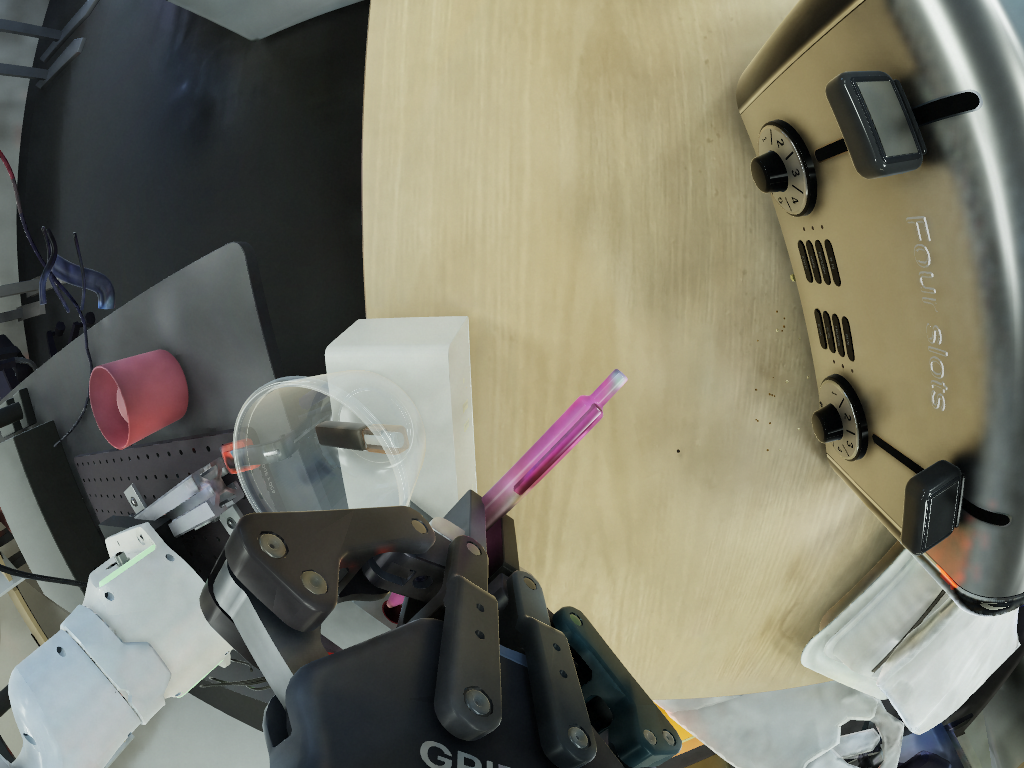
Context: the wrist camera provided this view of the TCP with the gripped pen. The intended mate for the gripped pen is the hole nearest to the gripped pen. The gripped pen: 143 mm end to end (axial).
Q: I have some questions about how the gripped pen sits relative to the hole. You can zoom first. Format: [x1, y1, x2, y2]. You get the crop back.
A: [330, 540, 430, 640]
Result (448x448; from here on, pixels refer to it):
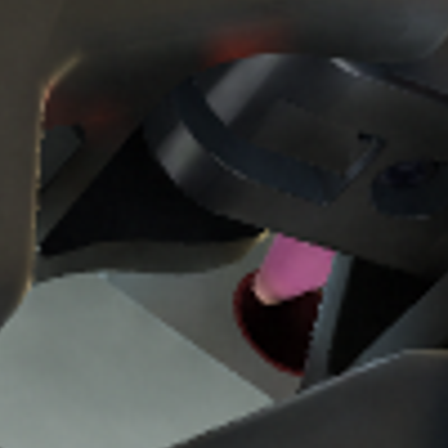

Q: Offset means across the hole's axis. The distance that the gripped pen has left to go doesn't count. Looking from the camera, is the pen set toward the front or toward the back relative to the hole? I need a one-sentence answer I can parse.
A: It is set toward the front.

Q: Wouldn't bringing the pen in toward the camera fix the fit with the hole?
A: No

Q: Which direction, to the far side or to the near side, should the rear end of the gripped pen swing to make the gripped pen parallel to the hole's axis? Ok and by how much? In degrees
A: 5 degrees to the near side

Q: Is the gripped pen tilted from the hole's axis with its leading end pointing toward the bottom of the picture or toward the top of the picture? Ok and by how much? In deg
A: 2 degrees down

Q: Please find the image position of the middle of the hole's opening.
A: (290, 322)

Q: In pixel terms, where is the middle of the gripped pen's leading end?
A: (263, 293)

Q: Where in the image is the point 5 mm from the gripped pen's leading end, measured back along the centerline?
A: (288, 271)

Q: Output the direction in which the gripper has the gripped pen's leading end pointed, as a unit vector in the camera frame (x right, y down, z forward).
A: [-0.65, 0.72, 0.23]

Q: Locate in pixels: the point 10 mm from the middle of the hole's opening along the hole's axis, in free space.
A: (339, 283)

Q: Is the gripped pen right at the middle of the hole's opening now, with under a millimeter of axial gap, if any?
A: no

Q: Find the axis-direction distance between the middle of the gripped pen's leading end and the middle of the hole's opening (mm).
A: 3.4

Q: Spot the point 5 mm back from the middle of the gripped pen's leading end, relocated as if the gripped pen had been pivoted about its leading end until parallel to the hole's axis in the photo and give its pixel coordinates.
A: (287, 274)

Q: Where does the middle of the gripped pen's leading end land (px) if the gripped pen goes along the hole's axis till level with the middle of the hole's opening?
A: (247, 307)
